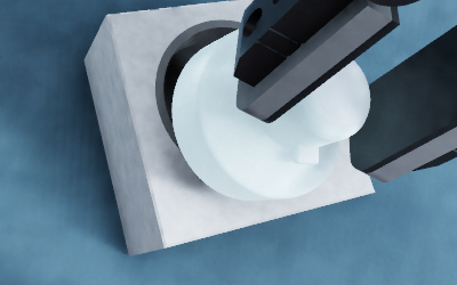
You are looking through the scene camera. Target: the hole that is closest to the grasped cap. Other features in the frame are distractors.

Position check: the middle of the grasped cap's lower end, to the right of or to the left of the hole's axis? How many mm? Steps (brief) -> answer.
Leading end at (244,117), hole at (235,96)
Gap along the axis ≈ 14.8 mm
Pushed straight in, it lands at (222,131)
Its miss has a component of 15.5 px to the left
Scale that way ≈ 3.25 px/mm
Offset = 15.5 / 3.25 = 4.8 mm
=> Left, 4.8 mm
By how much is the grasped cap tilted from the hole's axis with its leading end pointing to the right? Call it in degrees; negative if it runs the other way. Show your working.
Leading end at (244,117)
30 mm back along its center line: (320,95)
If it were straight, that would be at (303,79)
The difference has a component of 16.0 px to the right
At about 4.2 px/mm, that's 16.0 / 4.2 = 3.8 mm
Its tail end leans asin(3.8 / 30) = 7° that way, so its leading end points to the left
=> -7
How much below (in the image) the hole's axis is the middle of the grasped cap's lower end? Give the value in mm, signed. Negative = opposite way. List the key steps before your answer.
Leading end at (244,117), hole at (235,96)
Gap along the axis ≈ 14.8 mm
Pushed straight in, it lands at (222,131)
Its miss has a component of 37.1 px toward the bottom of the picture
Scale that way ≈ 3.36 px/mm
Offset = 37.1 / 3.36 = 11.0 mm
=> 11.0
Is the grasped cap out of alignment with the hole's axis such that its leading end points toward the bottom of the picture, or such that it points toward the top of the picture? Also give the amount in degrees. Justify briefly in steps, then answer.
Leading end at (244,117)
30 mm back along its center line: (320,95)
If it were straight, that would be at (303,79)
The difference has a component of 13.9 px toward the bottom of the picture
At about 4.46 px/mm, that's 13.9 / 4.46 = 3.1 mm
Its tail end leans asin(3.1 / 30) = 6° that way, so its leading end points toward the top of the picture
=> Up, 6 degrees
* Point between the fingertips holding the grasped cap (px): (330,97)
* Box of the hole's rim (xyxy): [163, 27, 302, 171]
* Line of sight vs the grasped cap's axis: 34 degrees
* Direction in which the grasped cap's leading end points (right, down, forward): [-0.39, 0.23, 0.89]
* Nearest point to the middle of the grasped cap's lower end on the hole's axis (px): (258,79)
